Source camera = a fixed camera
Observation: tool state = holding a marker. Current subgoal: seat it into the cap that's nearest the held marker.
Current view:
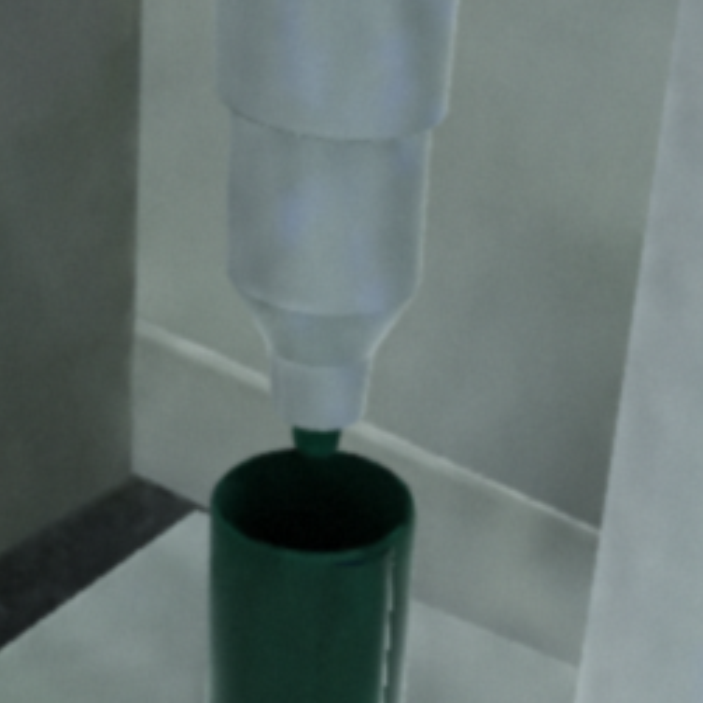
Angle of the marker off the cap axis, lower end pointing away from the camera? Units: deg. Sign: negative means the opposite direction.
-4
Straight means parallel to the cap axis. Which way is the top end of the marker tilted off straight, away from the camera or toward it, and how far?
Away from the camera, 4 degrees
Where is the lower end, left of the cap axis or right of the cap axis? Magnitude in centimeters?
0.0 cm
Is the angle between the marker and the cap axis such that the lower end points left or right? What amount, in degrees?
1 deg right
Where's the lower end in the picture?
(315, 454)
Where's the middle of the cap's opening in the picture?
(315, 501)
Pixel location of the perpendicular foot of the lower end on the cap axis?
(319, 451)
